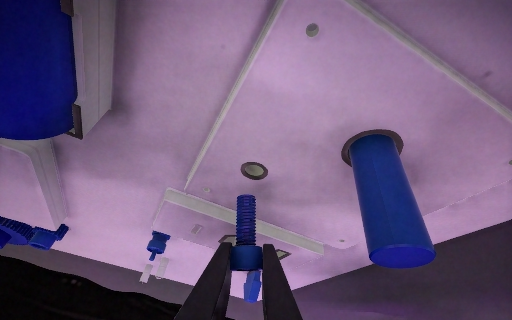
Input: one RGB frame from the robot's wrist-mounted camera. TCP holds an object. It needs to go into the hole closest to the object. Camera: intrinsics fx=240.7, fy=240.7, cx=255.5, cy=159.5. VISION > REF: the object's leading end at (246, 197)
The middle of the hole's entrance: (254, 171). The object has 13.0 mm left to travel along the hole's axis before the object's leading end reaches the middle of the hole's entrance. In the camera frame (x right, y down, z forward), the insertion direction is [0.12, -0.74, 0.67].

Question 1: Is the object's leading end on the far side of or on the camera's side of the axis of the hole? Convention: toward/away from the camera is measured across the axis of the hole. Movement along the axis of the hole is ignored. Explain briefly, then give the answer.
Leading end at (246, 197), hole at (254, 171)
Gap along the axis ≈ 13.0 mm
Pushed straight in, it lands at (250, 174)
Its miss has a component of 3.5 px away from the camera
Scale that way ≈ 1.35 px/mm
Offset = 3.5 / 1.35 = 2.6 mm
Answer: far side
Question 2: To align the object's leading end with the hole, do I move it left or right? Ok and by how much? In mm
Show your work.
Leading end at (246, 197), hole at (254, 171)
Gap along the axis ≈ 13.0 mm
Pushed straight in, it lands at (250, 174)
Its miss has a component of 3.2 px left
Scale that way ≈ 2.16 px/mm
Offset = 3.2 / 2.16 = 1.5 mm
Answer: right, 1.5 mm
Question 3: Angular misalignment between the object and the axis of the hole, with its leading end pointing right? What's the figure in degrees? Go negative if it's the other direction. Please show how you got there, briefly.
Leading end at (246, 197)
20 mm back along its center line: (246, 246)
If it were straight, that would be at (238, 242)
The difference has a component of 9.2 px right
At about 2.61 px/mm, that's 9.2 / 2.61 = 3.5 mm
Its back end leans asin(3.5 / 20) = 10° that way, so its leading end points left
Answer: -10
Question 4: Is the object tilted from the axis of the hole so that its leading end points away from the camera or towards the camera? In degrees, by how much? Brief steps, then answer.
If it were straight, the object would be seen about 57° from end-on
It's seen about 71° from end-on
Its back end leans 71 - 57 = 14° away from the camera, so its leading end points towards the camera
Answer: towards, 14°
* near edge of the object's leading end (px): (247, 194)
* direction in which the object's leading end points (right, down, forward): [-0.03, -0.89, 0.46]
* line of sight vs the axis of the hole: 51°
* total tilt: 17°
